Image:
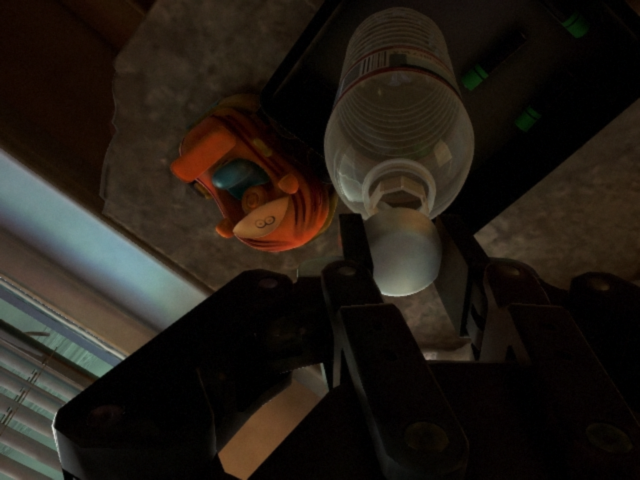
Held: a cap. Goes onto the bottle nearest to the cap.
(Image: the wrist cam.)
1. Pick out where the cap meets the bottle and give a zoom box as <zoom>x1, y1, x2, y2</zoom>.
<zoom>310, 120, 510, 320</zoom>
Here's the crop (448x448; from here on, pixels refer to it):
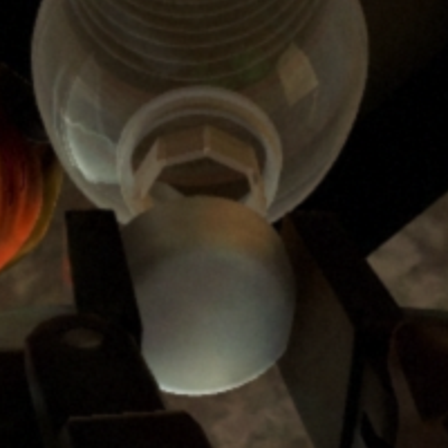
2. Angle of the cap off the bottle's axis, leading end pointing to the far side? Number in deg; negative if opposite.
3.0
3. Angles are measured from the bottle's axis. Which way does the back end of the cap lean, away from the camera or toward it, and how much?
Toward the camera, 3.0 degrees.
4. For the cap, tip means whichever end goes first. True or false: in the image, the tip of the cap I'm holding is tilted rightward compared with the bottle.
False
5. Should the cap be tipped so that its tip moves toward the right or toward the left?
Its tip should move toward the right.
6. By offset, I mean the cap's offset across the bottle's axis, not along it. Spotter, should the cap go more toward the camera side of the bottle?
No
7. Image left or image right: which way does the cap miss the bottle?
Image left
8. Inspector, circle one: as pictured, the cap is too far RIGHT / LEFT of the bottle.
Left
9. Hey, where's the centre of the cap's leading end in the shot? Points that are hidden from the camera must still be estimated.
[192, 279]
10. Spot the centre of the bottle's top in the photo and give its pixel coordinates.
[199, 206]
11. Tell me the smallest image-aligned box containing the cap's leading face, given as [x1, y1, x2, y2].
[97, 194, 287, 356]
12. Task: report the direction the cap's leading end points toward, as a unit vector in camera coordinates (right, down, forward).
[-0.02, -0.52, 0.85]
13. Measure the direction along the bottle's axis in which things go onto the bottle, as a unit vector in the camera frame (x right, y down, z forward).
[0.11, -0.57, 0.81]
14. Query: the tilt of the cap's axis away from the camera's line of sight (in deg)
33.2°
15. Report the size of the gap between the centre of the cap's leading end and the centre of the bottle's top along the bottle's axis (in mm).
27.5 mm
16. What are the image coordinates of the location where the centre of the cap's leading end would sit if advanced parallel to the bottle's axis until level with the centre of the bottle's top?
[191, 178]
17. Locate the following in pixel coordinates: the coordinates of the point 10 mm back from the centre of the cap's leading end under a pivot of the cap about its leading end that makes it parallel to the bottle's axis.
[193, 322]
